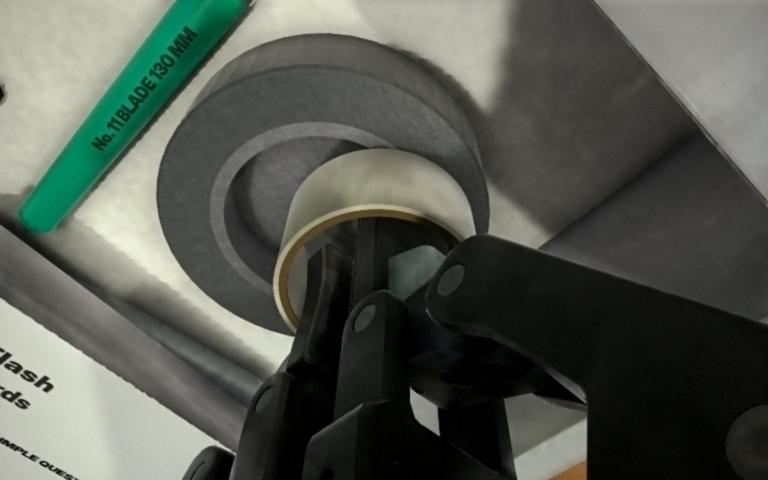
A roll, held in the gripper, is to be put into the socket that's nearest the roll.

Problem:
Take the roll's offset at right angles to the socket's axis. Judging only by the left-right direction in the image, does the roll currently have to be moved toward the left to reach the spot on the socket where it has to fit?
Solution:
Yes
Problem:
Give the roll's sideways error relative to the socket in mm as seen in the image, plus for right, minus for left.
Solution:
+13.9 mm
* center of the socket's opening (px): (323, 225)
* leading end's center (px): (380, 231)
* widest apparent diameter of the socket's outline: 200 px
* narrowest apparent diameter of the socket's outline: 162 px
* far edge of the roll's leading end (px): (371, 300)
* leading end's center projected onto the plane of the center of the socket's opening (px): (380, 226)
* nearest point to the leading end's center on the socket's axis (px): (322, 230)
